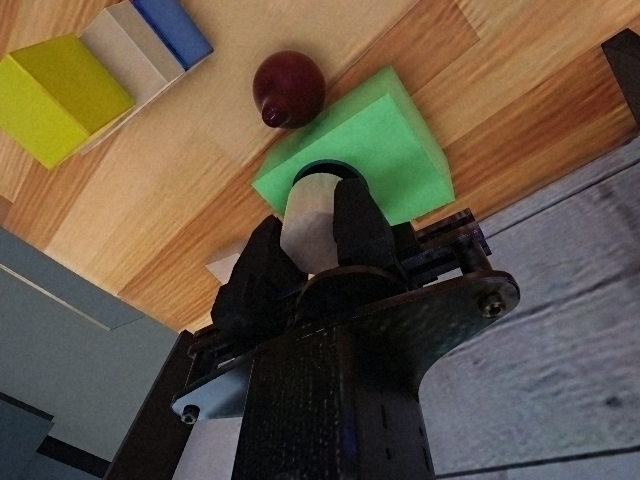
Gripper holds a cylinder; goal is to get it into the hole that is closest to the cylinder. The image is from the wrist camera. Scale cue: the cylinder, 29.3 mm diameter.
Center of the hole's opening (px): (330, 194)
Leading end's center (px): (322, 203)
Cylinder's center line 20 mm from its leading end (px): (320, 230)
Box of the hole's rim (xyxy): [296, 163, 365, 222]
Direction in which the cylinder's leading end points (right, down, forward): [0.03, -0.59, 0.80]
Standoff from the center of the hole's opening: 7.5 mm
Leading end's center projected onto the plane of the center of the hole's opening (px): (324, 193)
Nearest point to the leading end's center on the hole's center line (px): (327, 204)
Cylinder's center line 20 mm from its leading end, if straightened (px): (314, 232)
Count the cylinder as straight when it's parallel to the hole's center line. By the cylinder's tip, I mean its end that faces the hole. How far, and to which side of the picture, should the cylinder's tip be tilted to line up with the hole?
6° to the right
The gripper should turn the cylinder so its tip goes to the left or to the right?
So the tip goes to the right.
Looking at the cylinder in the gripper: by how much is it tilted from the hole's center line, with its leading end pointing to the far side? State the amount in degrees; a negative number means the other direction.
5
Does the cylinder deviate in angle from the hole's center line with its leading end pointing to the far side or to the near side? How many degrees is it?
5 degrees to the far side
